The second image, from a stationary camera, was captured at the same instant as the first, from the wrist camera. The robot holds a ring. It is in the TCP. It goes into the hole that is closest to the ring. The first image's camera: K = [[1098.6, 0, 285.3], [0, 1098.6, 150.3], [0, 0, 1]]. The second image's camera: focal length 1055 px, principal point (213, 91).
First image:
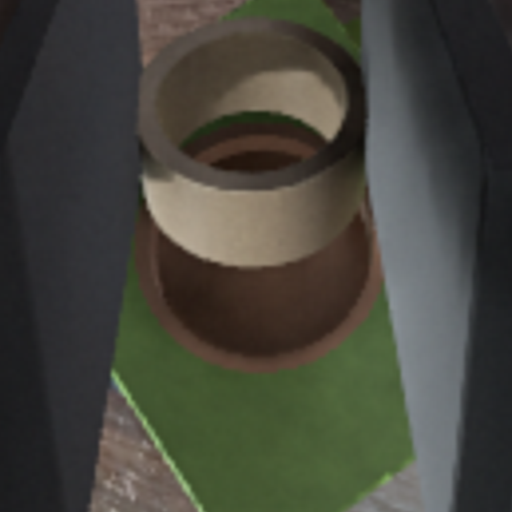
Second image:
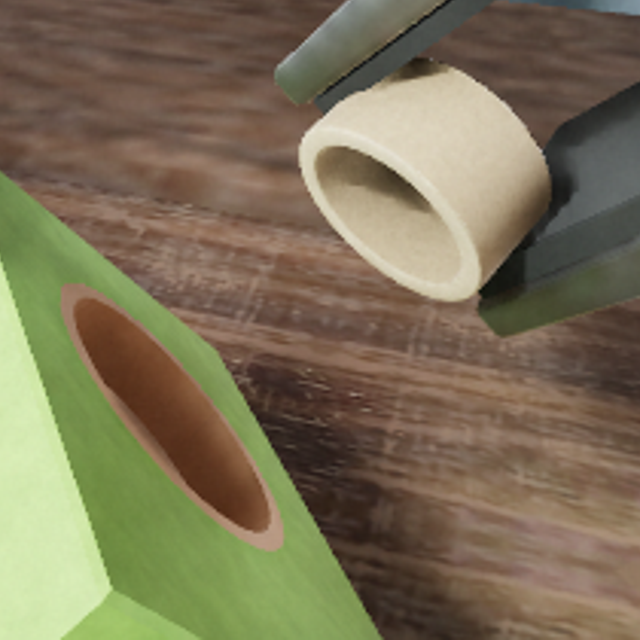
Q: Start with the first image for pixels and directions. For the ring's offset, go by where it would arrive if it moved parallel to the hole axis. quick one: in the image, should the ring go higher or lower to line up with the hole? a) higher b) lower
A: b

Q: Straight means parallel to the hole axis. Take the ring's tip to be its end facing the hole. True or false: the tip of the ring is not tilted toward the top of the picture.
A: True

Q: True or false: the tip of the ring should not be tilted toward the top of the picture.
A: False

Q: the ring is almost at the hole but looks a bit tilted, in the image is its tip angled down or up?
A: its tip is angled down.
